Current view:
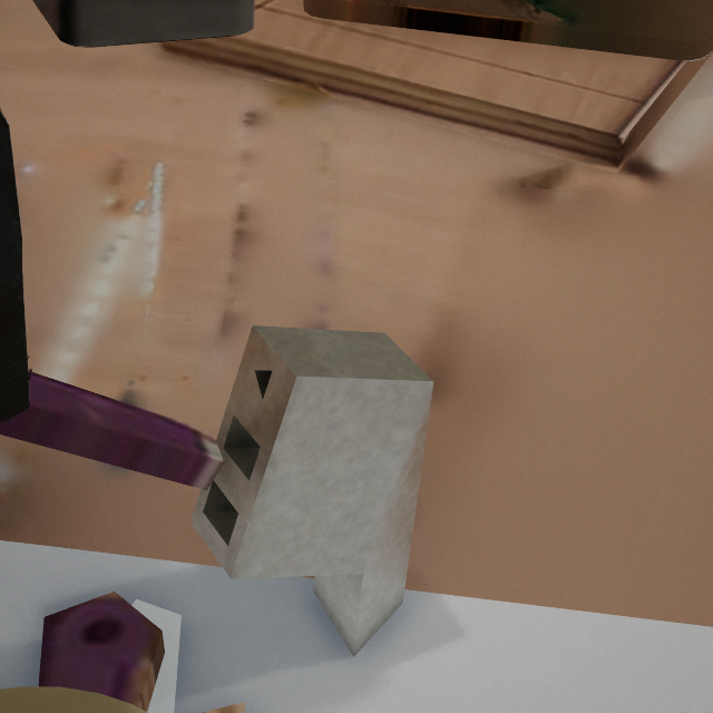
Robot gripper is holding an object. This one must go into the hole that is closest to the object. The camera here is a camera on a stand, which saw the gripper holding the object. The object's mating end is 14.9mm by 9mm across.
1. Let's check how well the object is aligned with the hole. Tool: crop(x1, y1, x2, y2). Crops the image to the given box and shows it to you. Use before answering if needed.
crop(20, 310, 310, 600)
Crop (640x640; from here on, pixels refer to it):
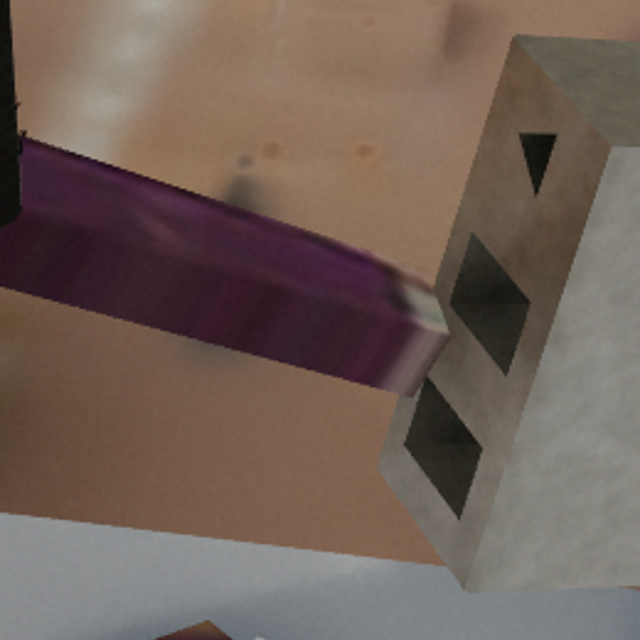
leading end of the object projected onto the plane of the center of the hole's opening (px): (470, 334)
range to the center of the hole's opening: 43.7 cm
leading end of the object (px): (422, 334)
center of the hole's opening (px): (489, 303)

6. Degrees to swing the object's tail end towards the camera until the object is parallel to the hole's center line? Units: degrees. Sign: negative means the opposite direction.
0

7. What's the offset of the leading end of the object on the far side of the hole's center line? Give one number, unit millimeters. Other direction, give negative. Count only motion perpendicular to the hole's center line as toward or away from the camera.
4.3
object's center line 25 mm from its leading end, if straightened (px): (225, 332)

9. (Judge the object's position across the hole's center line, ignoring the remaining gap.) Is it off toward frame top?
No

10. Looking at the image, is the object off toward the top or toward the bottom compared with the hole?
It's off toward the bottom of the image.

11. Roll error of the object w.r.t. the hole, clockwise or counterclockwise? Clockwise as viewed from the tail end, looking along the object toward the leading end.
clockwise
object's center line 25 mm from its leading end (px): (232, 276)

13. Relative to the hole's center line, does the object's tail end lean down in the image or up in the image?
up
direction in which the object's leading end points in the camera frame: [0.80, 0.29, 0.53]
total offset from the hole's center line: 5.6 mm
